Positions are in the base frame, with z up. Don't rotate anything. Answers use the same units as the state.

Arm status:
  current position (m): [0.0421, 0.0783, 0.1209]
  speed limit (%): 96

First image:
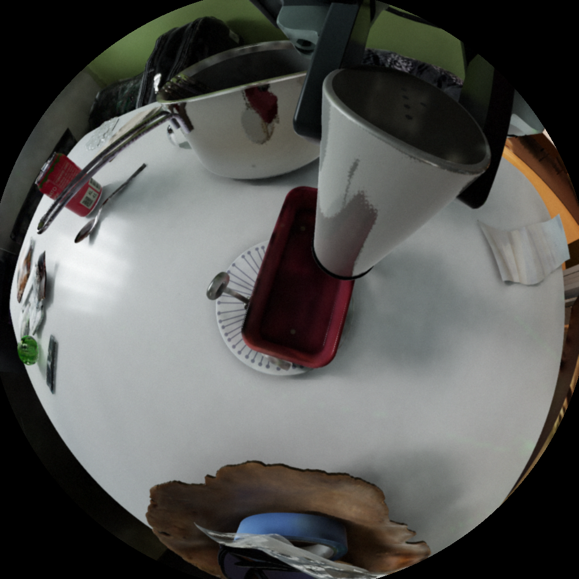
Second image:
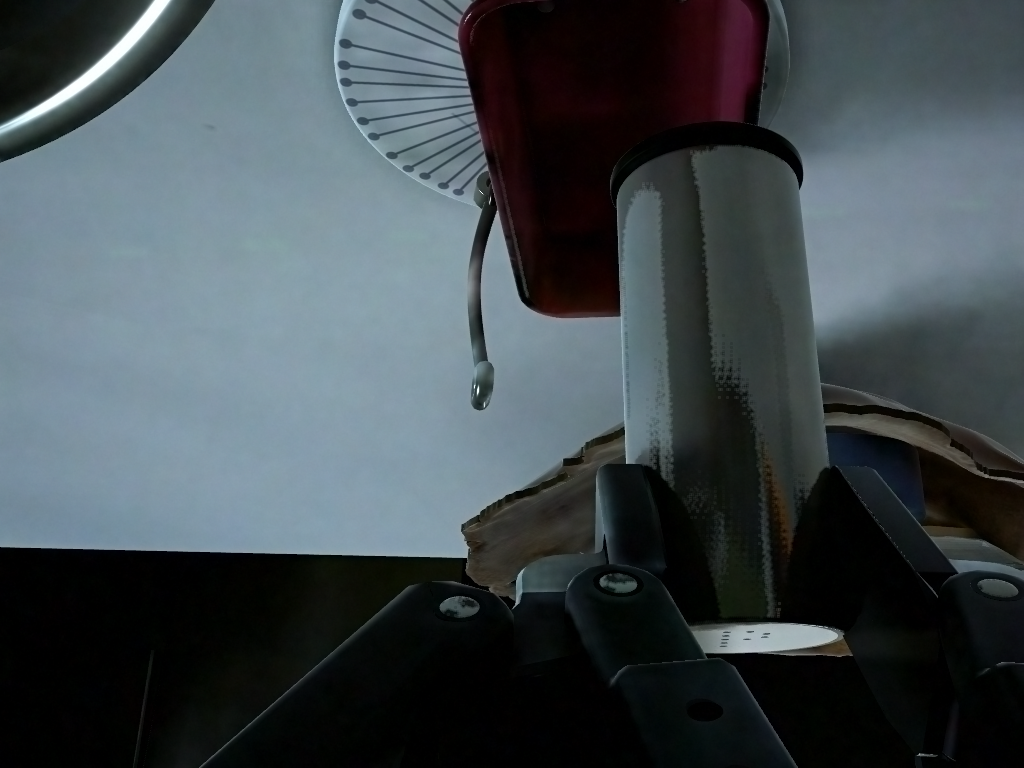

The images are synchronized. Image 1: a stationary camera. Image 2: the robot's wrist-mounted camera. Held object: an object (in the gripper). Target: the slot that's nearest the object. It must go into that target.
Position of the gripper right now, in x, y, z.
[0.0421, 0.0783, 0.1209]
